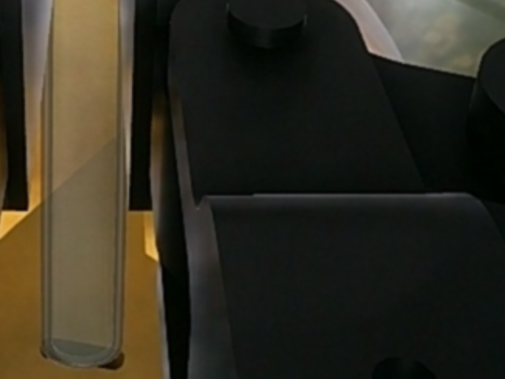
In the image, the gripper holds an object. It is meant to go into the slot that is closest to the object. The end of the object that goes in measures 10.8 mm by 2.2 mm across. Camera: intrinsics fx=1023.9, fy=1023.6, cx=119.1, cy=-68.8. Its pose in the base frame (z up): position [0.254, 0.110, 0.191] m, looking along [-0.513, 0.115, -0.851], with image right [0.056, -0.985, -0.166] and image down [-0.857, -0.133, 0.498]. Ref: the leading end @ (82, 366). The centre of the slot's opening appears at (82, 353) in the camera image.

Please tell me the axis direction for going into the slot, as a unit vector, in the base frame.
[-1.00, -0.02, 0.00]
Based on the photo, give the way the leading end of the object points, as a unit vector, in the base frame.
[-1.00, -0.04, 0.07]
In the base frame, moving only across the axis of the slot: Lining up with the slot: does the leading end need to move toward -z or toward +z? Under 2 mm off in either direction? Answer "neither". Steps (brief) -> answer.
Move to the right ≈ 0.0 mm, along [0.02, -0.98, -0.18]
Move further from the camera ≈ 6.9 mm, along [0.00, 0.18, -0.98]
z: 0.0 × -0.18 + 6.9 × -0.98 = -6.8 mm
Answer: -z
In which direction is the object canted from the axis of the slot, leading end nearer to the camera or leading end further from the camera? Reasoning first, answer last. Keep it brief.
If it were straight, the object would be seen about 36° from end-on
It's seen about 40° from end-on
Its rear end leans 40 - 36 = 4° further from the camera, so its leading end points nearer to the camera
Answer: Nearer
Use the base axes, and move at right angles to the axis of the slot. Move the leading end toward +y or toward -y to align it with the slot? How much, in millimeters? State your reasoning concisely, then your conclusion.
Move to the right ≈ 0.0 mm, along [0.02, -0.98, -0.18]
Move further from the camera ≈ 6.9 mm, along [0.00, 0.18, -0.98]
y: 0.0 × -0.98 + 6.9 × 0.18 = 1.2 mm
Answer: +y, 1.2 mm
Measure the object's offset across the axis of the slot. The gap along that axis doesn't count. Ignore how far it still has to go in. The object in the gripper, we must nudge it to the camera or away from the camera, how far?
Away from the camera, 6.9 mm.
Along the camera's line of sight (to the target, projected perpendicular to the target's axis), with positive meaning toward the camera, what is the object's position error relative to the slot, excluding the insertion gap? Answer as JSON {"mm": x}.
{"mm": 6.9}
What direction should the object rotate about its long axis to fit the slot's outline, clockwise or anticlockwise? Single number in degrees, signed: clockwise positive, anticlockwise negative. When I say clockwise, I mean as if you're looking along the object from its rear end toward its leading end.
12
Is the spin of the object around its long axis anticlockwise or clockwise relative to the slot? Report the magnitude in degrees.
Anticlockwise, 12°
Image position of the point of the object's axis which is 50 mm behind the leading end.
(85, 52)
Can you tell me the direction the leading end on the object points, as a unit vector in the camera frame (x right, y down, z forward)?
[-0.02, 0.89, 0.45]
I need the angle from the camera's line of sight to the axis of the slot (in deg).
37°
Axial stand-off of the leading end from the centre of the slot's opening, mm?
6.5 mm
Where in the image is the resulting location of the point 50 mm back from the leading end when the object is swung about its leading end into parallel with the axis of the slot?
(88, 72)
